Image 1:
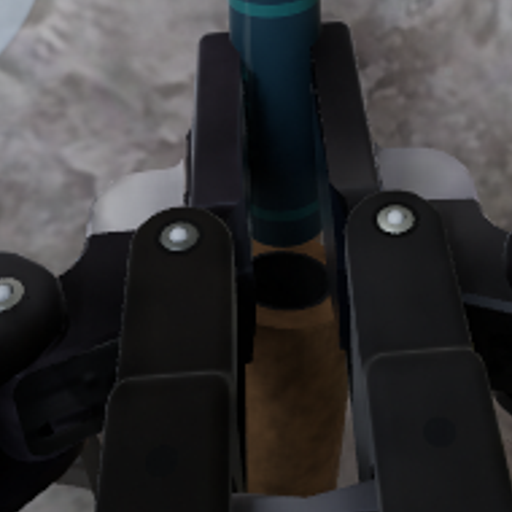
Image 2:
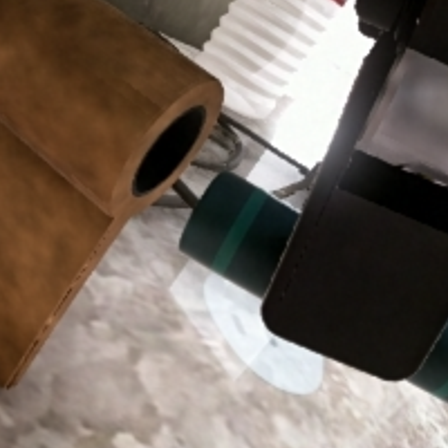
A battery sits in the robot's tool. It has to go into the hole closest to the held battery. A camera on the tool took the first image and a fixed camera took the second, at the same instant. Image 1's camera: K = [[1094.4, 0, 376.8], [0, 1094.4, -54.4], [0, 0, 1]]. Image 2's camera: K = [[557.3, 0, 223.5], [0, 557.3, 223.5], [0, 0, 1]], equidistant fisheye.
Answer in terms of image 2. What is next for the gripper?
Tilt the battery's back end 9 deg toward the bottom of the picture and 4 deg toward the viewer, pivoting on its leading end. Move the battery 3.7 mm toward the top of the picture and 1.8 mm toward the viewer. Then slide it straight in.
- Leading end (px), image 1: (285, 222)
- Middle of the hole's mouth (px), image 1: (285, 279)
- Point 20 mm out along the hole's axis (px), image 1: (295, 170)
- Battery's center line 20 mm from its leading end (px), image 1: (280, 119)
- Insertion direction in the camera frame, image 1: [-0.11, 0.95, 0.31]
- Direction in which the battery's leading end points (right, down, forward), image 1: [0.01, 0.90, 0.43]
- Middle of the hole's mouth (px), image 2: (170, 152)
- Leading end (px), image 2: (198, 208)
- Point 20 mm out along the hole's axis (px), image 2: (281, 240)
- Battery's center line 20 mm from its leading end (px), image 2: (321, 278)
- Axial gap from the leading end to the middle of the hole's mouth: 7.9 mm
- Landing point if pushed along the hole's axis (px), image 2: (157, 174)
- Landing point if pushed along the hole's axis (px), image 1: (281, 264)

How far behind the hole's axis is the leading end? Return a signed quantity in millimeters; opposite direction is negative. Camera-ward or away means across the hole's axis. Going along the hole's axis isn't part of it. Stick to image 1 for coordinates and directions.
4.0

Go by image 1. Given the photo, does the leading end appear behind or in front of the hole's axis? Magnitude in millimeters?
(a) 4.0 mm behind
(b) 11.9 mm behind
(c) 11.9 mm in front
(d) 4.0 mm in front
a
